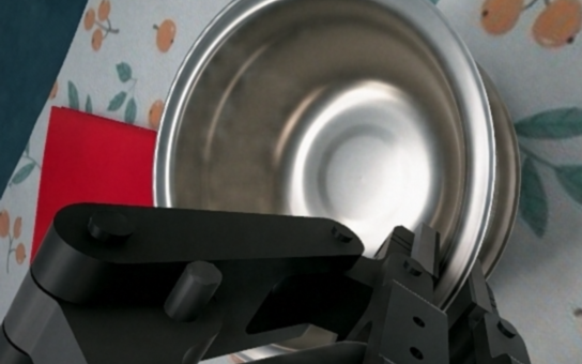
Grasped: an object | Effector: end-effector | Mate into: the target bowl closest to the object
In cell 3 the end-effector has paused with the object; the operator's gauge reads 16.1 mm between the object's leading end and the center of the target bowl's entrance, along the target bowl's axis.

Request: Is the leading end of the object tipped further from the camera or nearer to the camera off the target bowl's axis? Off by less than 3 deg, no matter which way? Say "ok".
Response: further
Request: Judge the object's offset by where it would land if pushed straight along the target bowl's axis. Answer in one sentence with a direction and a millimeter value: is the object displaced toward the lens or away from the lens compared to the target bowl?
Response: It is displaced 6 mm toward the lens.
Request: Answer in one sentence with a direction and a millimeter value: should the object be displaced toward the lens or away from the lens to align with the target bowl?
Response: It should be displaced 6 mm away from the lens.
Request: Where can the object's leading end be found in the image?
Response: (363, 178)
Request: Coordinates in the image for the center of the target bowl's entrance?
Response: (373, 180)
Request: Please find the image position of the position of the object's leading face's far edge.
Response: (293, 170)
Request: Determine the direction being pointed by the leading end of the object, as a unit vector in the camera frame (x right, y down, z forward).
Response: [0.42, 0.04, 0.91]
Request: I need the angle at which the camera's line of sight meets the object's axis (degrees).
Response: 31
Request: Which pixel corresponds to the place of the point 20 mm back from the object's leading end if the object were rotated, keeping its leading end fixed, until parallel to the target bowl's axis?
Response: (331, 174)
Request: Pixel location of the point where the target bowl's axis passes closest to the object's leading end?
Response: (351, 177)
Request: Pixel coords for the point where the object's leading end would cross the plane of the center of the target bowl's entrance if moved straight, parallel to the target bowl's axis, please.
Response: (385, 180)
